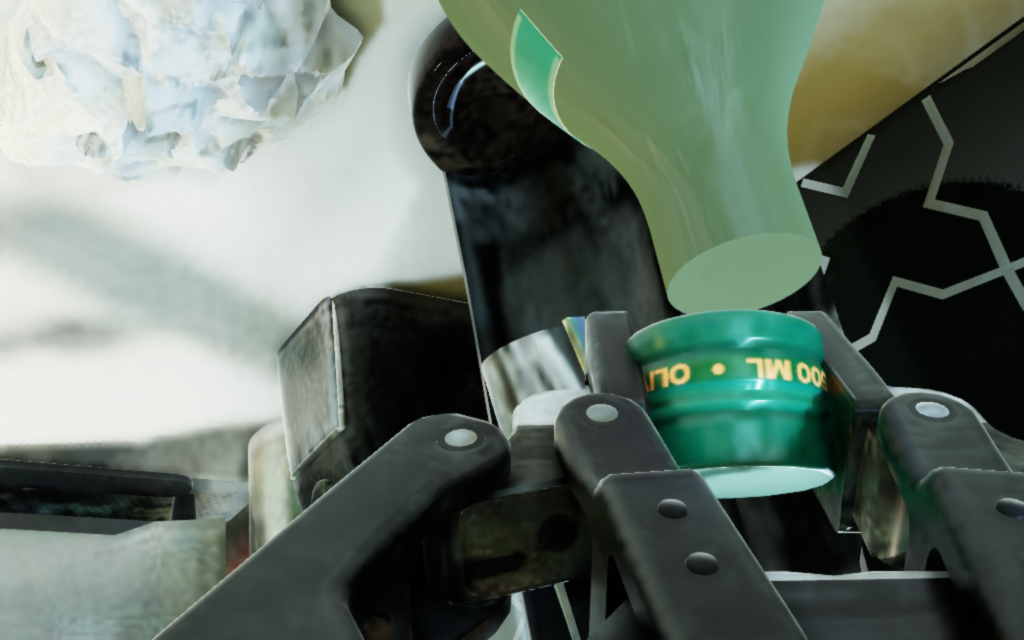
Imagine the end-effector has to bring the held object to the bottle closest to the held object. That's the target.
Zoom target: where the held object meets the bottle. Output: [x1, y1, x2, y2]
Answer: [480, 180, 850, 550]
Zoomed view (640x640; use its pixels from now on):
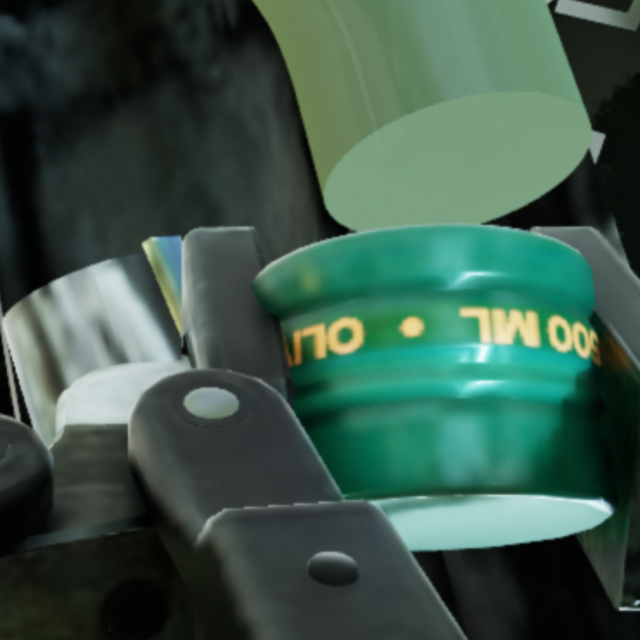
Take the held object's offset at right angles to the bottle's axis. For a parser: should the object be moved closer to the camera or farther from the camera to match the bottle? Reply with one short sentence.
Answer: It should be moved closer to the camera.
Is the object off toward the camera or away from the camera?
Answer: away from the camera
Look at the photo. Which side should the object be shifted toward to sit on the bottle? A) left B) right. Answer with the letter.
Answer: B
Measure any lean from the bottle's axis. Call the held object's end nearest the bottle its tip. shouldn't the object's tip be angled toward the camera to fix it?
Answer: no
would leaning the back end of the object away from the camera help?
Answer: no
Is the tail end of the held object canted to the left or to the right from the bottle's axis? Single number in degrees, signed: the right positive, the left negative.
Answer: -11
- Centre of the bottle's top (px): (456, 168)
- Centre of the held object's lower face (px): (415, 275)
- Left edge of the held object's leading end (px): (249, 291)
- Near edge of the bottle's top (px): (439, 102)
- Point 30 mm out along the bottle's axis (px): (549, 466)
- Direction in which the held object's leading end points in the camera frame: [-0.01, -0.94, 0.33]
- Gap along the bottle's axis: 8.9 mm
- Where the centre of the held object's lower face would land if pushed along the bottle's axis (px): (392, 194)
